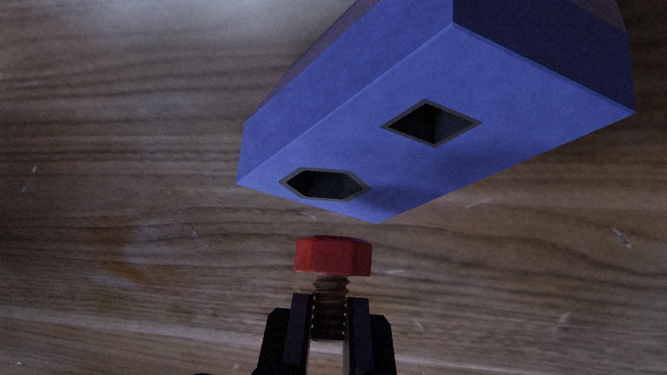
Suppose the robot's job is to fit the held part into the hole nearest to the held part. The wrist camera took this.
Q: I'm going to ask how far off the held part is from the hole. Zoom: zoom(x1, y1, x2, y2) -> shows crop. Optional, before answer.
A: zoom(150, 75, 450, 375)
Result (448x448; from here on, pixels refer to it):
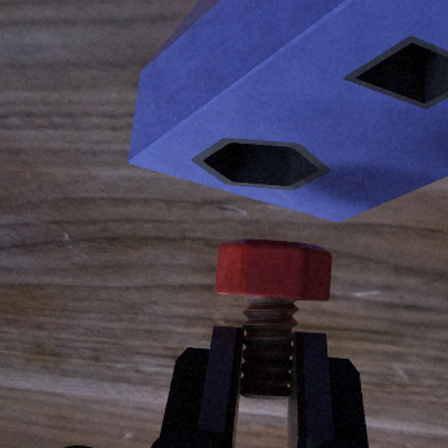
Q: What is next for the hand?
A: Tilt the held part's back end 14 degrees toward the viewer, pivoting on its leading end. Shift the held part 0.0048 m to the left. Then push it straight in.
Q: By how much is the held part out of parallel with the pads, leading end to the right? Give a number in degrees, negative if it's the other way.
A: 0
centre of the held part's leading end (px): (276, 242)
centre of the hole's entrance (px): (261, 165)
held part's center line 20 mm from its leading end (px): (269, 334)
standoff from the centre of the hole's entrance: 0.0183 m
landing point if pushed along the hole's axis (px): (281, 166)
